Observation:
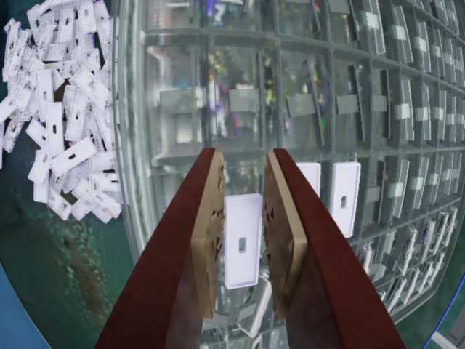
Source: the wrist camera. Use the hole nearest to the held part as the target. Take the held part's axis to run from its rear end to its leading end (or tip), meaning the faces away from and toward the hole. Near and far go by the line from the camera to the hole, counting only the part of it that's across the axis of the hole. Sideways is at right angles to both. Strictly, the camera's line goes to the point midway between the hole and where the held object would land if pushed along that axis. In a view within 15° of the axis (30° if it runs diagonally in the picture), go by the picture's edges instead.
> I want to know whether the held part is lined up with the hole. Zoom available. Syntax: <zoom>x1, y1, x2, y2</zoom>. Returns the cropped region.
<zoom>140, 70, 380, 310</zoom>
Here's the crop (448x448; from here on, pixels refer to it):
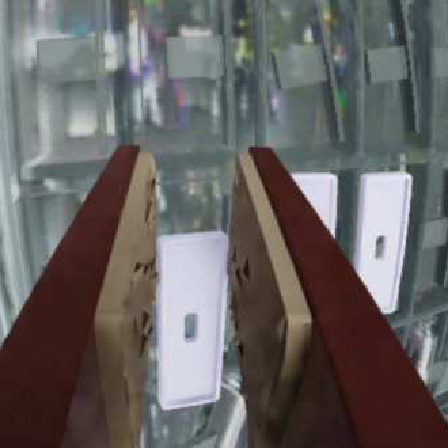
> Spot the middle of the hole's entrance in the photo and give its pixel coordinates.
[206, 286]
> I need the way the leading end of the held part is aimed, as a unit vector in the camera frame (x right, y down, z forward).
[-0.25, -0.26, 0.93]
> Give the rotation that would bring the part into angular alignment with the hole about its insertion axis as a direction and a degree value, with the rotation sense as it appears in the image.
anticlockwise 2 deg
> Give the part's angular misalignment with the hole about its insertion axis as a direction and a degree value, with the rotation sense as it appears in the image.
clockwise 2 deg
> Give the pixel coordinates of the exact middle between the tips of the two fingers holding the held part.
[193, 215]
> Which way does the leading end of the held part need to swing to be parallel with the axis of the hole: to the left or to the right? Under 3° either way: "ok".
ok
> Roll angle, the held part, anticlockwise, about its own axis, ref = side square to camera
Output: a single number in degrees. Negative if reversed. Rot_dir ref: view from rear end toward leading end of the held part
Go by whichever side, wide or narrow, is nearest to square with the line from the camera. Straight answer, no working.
-25
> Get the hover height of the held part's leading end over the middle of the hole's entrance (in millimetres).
4.8 mm
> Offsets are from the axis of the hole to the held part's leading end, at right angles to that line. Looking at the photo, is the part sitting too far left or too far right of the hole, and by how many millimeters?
Too far left, 6.7 mm
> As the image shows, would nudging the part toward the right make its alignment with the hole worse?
No
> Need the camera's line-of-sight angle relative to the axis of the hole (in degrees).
32°
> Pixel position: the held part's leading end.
[188, 323]
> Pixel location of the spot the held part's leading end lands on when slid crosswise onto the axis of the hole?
[214, 296]
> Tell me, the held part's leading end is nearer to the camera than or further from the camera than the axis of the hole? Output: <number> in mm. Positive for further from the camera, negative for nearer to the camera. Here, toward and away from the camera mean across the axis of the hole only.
1.7
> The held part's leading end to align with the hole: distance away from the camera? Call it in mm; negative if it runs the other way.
-1.7
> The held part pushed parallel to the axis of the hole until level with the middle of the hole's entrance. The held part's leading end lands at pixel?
[181, 311]
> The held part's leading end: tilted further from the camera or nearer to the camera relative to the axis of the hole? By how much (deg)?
nearer, 1°
